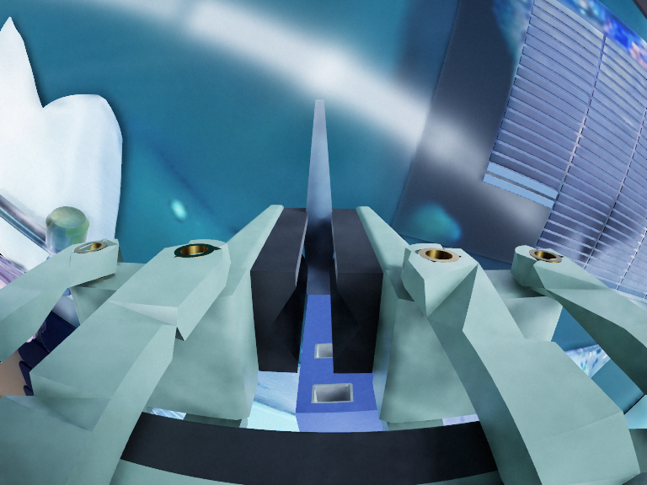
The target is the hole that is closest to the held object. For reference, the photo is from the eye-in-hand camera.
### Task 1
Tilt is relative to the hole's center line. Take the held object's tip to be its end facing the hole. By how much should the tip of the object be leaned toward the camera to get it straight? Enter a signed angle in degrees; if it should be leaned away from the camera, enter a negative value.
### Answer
3°
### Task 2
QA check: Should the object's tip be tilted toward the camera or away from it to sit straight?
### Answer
The tip should be tilted 3° toward the camera.
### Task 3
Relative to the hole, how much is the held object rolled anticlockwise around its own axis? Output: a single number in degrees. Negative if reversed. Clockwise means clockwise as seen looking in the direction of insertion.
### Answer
2
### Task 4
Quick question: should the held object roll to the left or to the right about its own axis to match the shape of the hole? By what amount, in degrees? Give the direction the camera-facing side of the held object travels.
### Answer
2° left
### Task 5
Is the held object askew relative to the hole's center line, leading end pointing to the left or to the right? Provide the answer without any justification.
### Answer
Left
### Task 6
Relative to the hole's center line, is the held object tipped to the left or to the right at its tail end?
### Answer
Right
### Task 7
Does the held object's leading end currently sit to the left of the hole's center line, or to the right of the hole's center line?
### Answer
Left
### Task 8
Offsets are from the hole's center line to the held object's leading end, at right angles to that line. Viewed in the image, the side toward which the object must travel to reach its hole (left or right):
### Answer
Right
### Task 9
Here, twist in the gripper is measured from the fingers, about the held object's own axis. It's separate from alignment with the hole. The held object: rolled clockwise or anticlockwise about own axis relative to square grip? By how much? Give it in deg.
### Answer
1° anticlockwise
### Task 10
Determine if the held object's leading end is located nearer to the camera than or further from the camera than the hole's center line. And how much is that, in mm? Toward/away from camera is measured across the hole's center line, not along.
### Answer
0 mm
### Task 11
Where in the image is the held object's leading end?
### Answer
(318, 291)
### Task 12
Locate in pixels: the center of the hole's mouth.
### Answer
(332, 350)
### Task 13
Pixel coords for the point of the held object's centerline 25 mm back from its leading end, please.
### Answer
(319, 224)
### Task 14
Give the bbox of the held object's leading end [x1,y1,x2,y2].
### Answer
[306, 288, 331, 294]
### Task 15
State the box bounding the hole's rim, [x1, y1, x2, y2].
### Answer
[316, 343, 348, 357]
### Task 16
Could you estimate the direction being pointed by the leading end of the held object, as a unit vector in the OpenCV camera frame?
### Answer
[-0.01, 0.88, 0.47]
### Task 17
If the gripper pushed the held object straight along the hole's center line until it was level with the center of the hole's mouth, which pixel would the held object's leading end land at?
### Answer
(325, 350)
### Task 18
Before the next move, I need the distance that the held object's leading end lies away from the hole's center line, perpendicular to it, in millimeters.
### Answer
3
